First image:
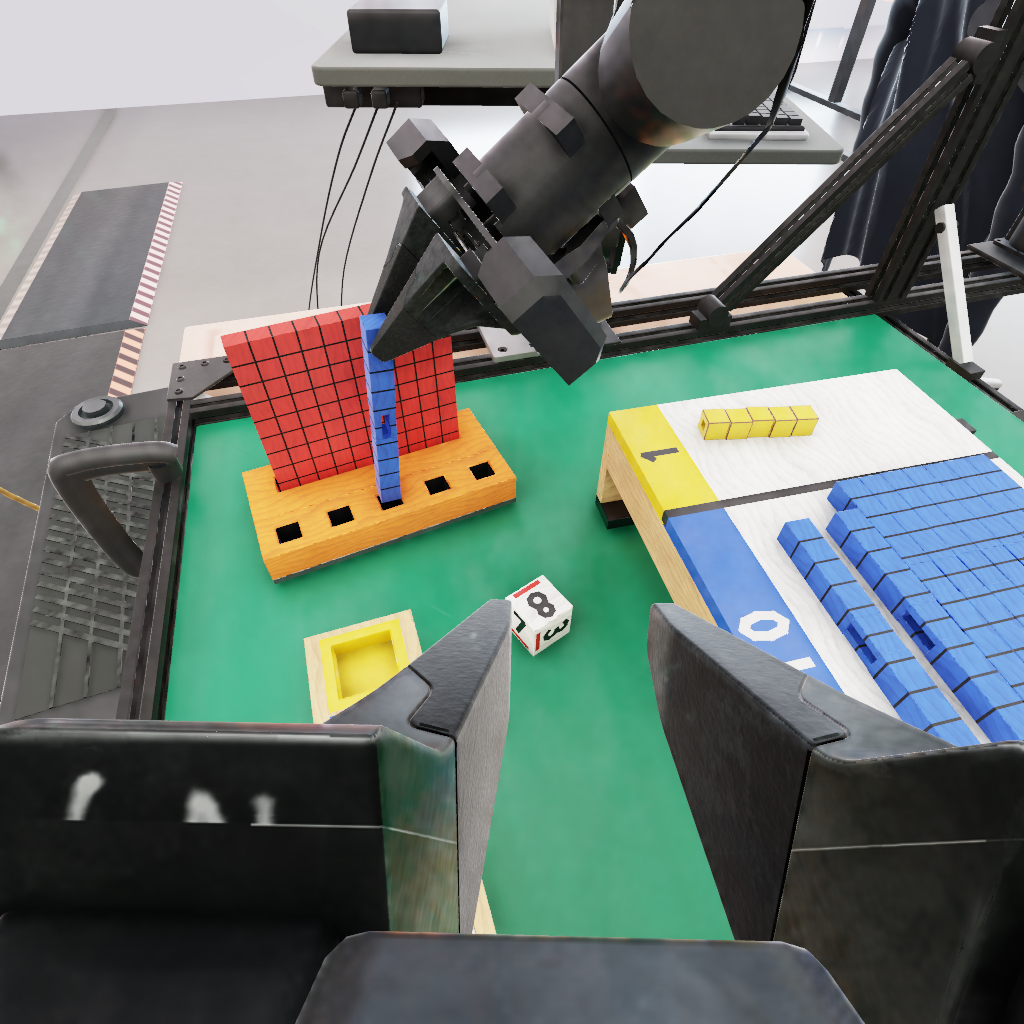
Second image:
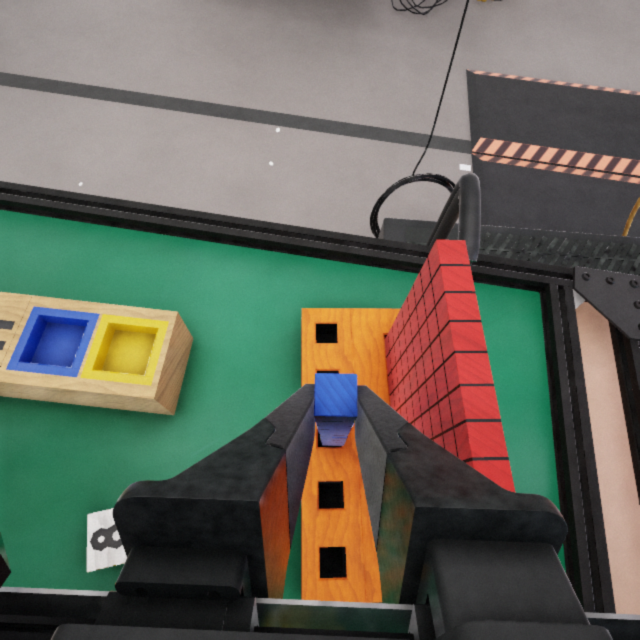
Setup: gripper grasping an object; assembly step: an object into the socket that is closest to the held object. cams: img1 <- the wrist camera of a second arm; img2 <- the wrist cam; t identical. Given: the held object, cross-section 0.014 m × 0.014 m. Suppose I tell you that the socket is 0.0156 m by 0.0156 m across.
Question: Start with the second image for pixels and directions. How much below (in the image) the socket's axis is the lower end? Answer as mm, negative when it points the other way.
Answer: 0.3
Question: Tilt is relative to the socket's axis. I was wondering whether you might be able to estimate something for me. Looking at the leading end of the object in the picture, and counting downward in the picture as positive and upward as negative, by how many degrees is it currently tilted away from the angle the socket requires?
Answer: -4°
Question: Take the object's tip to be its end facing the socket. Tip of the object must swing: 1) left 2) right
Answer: 1
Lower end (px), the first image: (388,494)
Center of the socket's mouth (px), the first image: (390,499)
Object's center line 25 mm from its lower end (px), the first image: (387,469)
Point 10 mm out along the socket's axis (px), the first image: (387,489)
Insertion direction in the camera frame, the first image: [0.00, 0.68, 0.74]
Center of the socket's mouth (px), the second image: (329,434)
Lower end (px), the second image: (333,434)
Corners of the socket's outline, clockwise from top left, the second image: (316,421), (341,421), (342,447), (317,447)
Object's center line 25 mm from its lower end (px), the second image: (333,430)
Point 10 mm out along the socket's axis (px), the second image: (330,431)
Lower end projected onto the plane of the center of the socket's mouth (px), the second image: (332,435)
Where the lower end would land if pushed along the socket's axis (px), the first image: (389,497)
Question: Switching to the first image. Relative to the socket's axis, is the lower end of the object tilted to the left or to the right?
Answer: Left
